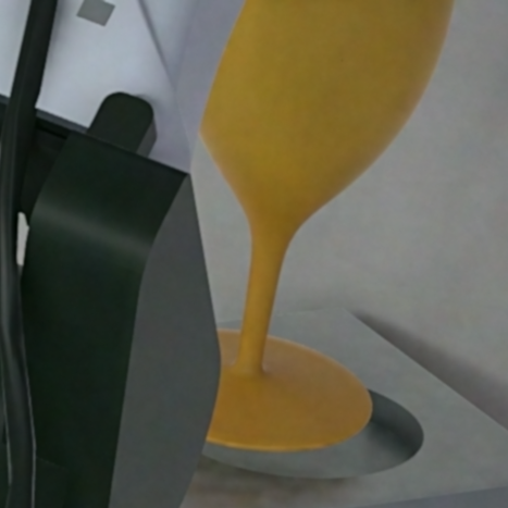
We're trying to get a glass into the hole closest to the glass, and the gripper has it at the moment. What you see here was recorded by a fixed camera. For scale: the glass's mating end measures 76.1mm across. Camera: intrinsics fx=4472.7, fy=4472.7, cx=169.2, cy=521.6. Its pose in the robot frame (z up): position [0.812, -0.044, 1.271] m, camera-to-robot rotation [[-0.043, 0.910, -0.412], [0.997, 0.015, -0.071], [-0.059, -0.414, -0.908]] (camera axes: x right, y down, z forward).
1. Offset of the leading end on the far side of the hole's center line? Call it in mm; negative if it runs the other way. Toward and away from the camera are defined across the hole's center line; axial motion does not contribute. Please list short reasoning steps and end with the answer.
Leading end at (244, 391), hole at (292, 423)
Gap along the axis ≈ 10.9 mm
Pushed straight in, it lands at (240, 425)
Its miss has a component of 8.0 px closer to the camera
Scale that way ≈ 1.32 px/mm
Offset = 8.0 / 1.32 = 6.1 mm
=> -6.1

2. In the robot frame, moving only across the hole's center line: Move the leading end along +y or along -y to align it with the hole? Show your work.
Move right ≈ 15.2 mm, along [0.06, 0.99, -0.09]
Move farther from the camera ≈ 6.0 mm, along [-0.75, -0.01, -0.66]
y: 15.2 × 0.99 + 6.0 × -0.01 = 15.0 mm
=> +y

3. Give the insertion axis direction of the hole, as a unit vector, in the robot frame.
[0.66, -0.11, -0.75]

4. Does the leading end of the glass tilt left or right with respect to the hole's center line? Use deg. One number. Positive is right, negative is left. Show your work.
Leading end at (244, 391)
50 mm back along its center line: (269, 238)
If it were straight, that would be at (260, 234)
The difference has a component of 9.5 px right
At about 3.44 px/mm, that's 9.5 / 3.44 = 2.8 mm
Its back end leans asin(2.8 / 50) = 3° that way, so its leading end points left
=> -3

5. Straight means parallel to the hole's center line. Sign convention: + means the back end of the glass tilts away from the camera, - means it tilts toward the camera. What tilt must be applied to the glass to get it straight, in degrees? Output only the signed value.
+3

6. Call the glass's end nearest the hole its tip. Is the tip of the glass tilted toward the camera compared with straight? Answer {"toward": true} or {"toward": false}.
{"toward": false}
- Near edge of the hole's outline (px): (287, 476)
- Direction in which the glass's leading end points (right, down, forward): [-0.14, 0.87, 0.46]
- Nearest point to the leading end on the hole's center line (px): (296, 389)
